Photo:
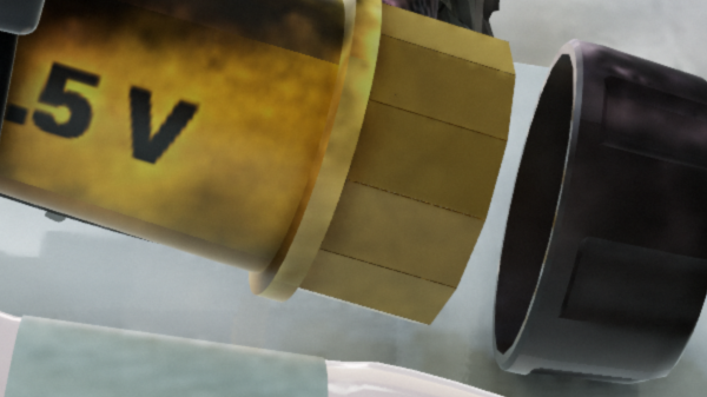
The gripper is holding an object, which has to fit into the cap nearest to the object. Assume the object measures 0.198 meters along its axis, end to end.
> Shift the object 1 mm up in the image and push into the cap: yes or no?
No. That move goes the wrong way. Tilt the object's rear end 4° down in the image and 6° away from the camera, pivoting on its leading end. Shift the object 1 mm down in the image. Then guide it straight in.

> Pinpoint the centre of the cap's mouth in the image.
(532, 203)

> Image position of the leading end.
(460, 183)

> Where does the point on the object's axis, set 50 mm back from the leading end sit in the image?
(147, 90)

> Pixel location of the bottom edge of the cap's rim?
(500, 354)

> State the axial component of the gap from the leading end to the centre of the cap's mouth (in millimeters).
12 mm

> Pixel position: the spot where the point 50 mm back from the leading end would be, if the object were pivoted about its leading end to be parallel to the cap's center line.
(140, 114)

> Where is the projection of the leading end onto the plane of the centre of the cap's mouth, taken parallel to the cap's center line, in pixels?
(533, 199)

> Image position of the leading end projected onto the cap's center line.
(459, 187)
